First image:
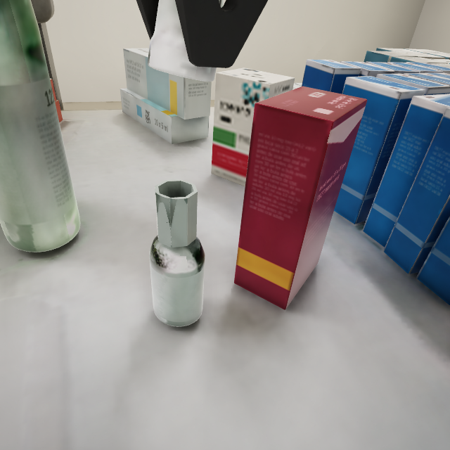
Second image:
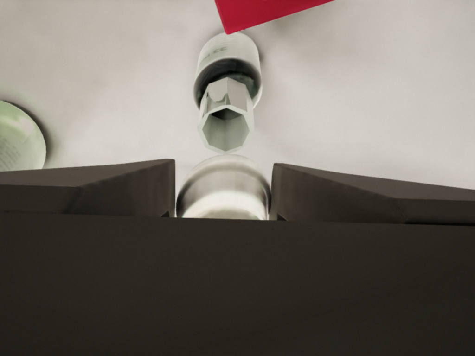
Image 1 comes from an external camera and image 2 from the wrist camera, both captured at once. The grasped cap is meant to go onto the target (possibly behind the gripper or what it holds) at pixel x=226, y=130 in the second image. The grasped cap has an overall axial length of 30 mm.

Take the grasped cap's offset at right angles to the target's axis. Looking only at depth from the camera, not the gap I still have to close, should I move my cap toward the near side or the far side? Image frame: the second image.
Toward the far side.

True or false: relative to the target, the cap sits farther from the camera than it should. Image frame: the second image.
False

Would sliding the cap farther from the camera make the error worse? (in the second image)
No

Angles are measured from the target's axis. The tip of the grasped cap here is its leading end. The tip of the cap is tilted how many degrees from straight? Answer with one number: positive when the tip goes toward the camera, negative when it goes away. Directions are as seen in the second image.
-11°
